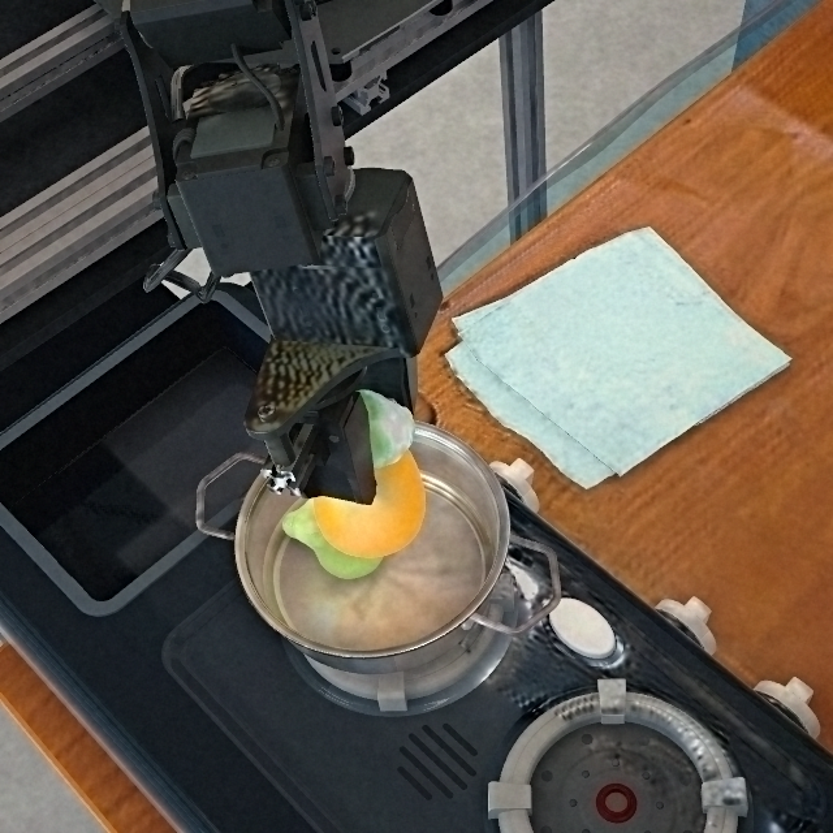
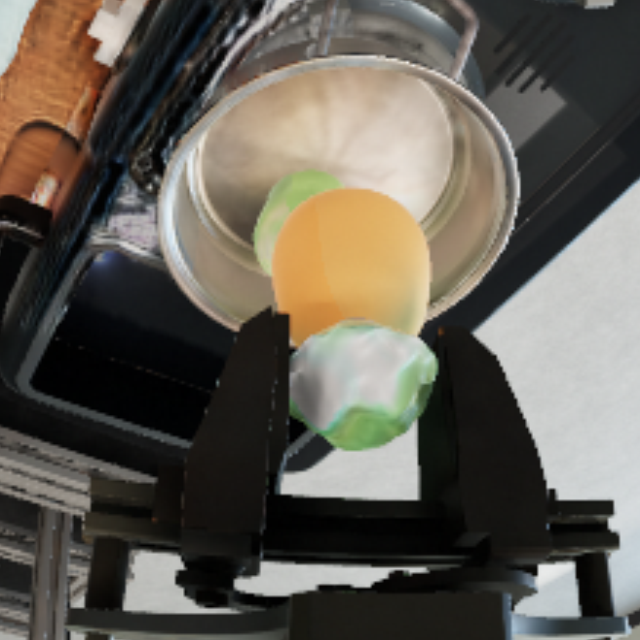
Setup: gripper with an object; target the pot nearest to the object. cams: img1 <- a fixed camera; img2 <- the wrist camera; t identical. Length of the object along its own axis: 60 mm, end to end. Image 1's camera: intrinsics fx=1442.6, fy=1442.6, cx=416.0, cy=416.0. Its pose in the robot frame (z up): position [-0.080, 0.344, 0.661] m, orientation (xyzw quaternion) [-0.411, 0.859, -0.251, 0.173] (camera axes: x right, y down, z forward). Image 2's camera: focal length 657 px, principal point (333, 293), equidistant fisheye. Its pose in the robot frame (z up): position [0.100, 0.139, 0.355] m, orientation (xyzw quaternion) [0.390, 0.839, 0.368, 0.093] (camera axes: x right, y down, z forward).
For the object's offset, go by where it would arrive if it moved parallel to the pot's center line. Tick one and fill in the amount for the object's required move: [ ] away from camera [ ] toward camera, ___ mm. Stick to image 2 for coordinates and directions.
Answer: Away from camera, 1.0 mm
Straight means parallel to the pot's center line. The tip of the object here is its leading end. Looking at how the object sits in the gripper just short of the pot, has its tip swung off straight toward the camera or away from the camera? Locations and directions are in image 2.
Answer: Its tip has swung 5° away from the camera.
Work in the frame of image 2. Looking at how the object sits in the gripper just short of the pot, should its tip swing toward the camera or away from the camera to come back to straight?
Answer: Its tip should swing 5° toward the camera.
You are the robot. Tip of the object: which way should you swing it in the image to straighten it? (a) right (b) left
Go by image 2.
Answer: b
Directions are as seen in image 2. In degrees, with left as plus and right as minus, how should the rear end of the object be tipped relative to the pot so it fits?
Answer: -6°
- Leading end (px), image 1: (370, 517)
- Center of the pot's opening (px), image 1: (370, 530)
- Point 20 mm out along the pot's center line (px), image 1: (364, 501)
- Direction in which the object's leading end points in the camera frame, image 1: [0.01, 0.66, 0.75]
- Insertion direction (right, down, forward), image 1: [0.09, 0.57, 0.81]
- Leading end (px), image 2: (349, 245)
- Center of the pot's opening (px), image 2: (343, 226)
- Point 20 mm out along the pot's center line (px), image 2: (355, 275)
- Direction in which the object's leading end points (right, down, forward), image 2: [-0.02, -0.65, 0.76]
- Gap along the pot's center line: 9.4 mm
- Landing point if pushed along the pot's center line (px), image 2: (344, 223)
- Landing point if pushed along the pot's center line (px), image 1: (373, 531)
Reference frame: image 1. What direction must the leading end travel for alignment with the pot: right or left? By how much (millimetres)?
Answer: Left, 0.9 mm
